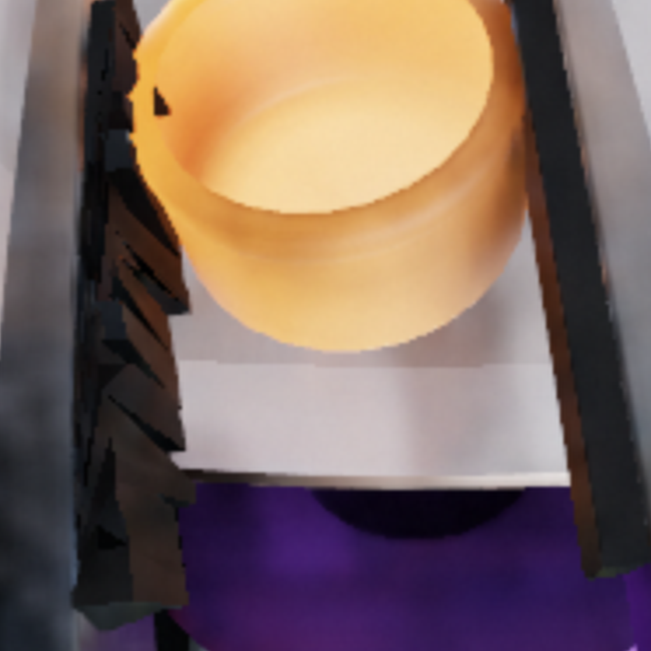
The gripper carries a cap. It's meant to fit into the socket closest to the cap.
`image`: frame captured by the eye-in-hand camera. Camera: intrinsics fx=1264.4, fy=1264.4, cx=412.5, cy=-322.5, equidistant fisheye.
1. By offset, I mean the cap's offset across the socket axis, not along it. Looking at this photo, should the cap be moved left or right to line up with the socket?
It should be moved right.
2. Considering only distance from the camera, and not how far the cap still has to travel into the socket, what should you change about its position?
Move it closer to the camera
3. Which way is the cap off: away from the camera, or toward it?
away
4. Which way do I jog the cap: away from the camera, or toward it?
toward
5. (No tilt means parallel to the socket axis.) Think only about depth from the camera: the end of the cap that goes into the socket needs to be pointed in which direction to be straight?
Away from the camera
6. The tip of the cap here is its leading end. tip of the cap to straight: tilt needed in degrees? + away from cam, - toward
+7°
